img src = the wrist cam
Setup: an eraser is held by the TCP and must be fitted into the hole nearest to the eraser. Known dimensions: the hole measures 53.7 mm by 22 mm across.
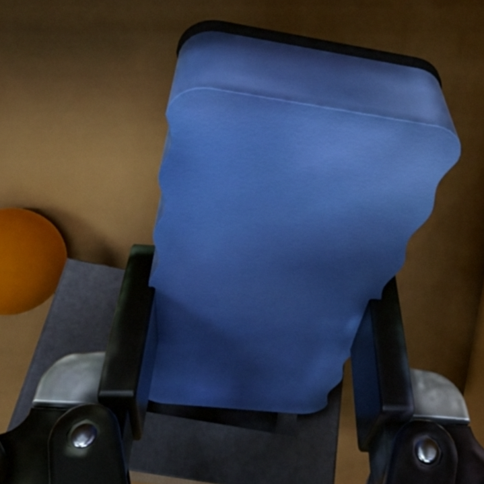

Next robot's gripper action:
Tilt the eraser's rear end 17° down in the image, pivoting on its leading end. Roll it 5° clockwise, as seen from its rear end. Move the eraser 4.7 mm left and 0.9 mm down in the image. Then push it straight in.

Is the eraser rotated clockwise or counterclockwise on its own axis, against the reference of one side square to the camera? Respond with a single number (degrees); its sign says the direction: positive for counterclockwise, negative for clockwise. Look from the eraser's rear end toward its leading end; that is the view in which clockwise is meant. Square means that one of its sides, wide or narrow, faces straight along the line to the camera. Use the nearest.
12

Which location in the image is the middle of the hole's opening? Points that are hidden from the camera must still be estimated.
[214, 383]

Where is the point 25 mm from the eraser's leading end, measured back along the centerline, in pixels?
[248, 327]

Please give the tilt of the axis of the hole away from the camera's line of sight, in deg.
12

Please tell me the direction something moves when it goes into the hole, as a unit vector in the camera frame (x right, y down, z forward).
[-0.21, 0.48, 0.85]

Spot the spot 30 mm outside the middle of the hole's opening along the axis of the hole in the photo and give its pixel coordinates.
[225, 361]

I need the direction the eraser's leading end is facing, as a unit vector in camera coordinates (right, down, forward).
[-0.22, 0.72, 0.66]

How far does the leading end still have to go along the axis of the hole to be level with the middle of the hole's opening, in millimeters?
Can't tell exactly from nearly end-on: roughly 0 to 18 mm. A side view would settle it.

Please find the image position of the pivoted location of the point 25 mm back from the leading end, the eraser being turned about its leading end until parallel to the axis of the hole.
[245, 354]

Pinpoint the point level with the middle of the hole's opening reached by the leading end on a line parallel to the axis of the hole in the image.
[230, 381]

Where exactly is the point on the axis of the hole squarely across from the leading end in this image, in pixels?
[217, 377]
